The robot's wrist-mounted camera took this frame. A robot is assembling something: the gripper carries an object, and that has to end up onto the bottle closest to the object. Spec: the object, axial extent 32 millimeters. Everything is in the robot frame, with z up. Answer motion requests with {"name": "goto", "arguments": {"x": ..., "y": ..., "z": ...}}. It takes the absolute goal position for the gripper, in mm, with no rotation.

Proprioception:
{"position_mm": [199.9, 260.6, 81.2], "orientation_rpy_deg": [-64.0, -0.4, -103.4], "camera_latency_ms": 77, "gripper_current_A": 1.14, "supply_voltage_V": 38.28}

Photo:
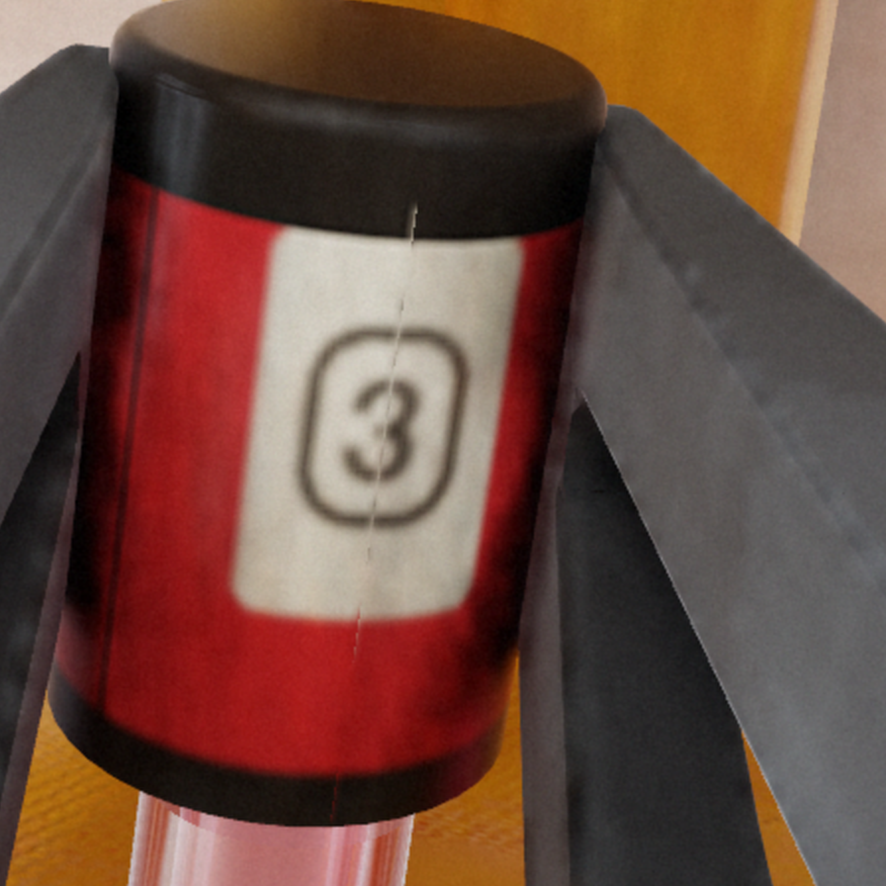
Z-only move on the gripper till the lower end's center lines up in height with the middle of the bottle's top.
{"name": "goto", "arguments": {"x": 199.9, "y": 260.6, "z": 77.3}}
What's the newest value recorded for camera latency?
77 ms
